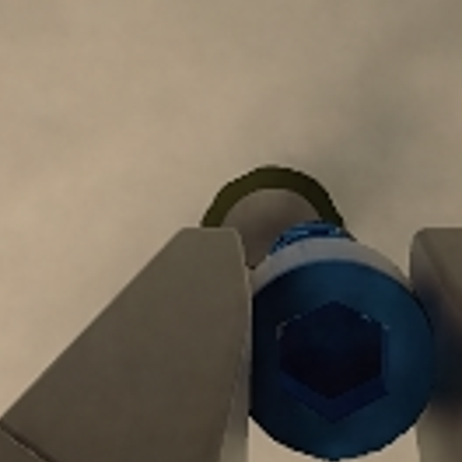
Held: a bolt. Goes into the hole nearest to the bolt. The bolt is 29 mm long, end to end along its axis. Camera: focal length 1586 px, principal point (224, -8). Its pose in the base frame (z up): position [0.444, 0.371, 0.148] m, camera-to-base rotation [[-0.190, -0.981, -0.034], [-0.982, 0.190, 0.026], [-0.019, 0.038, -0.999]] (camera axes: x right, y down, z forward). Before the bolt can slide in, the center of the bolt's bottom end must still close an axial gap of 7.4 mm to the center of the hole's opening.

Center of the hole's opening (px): (271, 241)
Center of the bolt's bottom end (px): (316, 271)
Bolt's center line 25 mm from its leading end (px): (332, 349)
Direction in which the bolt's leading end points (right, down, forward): [0.02, -0.02, 1.00]
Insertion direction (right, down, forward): [0.02, -0.04, 1.00]
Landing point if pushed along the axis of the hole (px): (313, 252)
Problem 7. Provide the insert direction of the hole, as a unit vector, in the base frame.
[0.00, 0.00, -1.00]
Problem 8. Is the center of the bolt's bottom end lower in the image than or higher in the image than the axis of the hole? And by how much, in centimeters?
Lower, 0.10 cm
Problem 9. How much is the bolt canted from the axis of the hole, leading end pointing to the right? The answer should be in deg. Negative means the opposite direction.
0
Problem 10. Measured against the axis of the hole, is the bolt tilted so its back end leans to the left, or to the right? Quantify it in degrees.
0 deg
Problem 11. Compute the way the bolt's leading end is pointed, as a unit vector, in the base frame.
[-0.01, 0.00, -1.00]
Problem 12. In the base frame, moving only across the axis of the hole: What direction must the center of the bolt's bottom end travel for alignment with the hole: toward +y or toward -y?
+y
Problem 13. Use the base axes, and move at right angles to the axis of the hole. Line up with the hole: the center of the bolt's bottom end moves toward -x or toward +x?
+x
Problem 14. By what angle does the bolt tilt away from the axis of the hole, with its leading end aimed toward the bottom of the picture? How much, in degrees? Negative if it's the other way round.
1
